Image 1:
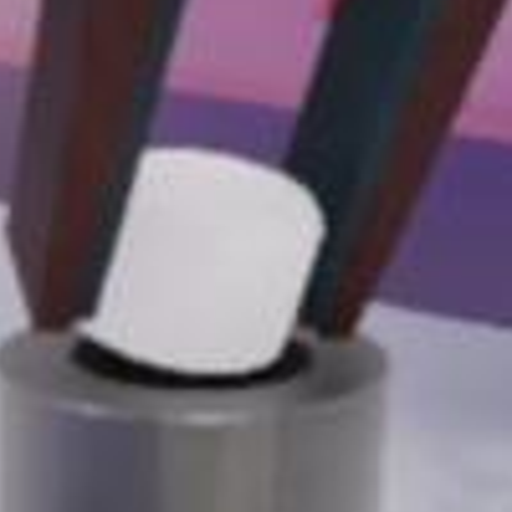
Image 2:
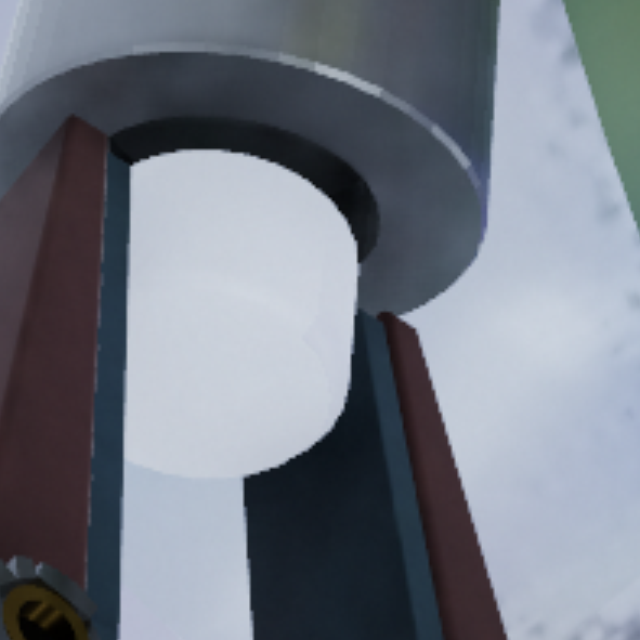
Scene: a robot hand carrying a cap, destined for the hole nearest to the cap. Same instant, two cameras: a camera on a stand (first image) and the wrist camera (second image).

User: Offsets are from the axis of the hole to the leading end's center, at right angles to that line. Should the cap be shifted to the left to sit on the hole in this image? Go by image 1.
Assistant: No
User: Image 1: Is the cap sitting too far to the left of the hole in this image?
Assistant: Yes
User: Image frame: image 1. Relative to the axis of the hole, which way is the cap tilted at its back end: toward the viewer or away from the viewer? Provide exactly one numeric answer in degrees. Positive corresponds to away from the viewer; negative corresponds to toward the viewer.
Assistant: -10
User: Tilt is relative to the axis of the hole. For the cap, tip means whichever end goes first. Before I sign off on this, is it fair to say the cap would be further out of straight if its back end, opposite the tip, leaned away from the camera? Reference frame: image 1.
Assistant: No
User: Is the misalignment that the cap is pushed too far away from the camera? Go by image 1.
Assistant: Yes
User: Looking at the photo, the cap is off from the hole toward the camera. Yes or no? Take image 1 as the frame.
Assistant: No
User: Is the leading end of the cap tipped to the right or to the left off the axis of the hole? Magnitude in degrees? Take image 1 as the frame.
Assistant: 11° left
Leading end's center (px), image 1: (176, 320)
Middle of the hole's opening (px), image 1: (191, 354)
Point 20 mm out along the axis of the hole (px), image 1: (194, 198)
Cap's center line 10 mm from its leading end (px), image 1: (193, 248)
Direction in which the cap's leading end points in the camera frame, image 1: [-0.16, 0.95, 0.27]
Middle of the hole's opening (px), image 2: (227, 210)
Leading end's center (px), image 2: (216, 257)
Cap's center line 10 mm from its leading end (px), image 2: (204, 330)
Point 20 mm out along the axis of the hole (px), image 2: (198, 389)
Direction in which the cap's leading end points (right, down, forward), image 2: [0.14, -0.64, 0.75]
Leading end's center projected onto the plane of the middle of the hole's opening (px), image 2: (221, 225)
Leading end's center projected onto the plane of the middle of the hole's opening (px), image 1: (175, 349)
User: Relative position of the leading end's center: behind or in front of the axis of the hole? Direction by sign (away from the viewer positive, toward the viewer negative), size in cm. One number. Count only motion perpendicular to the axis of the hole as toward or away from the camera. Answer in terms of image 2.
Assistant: 0.30
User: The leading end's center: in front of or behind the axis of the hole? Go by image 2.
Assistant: Behind
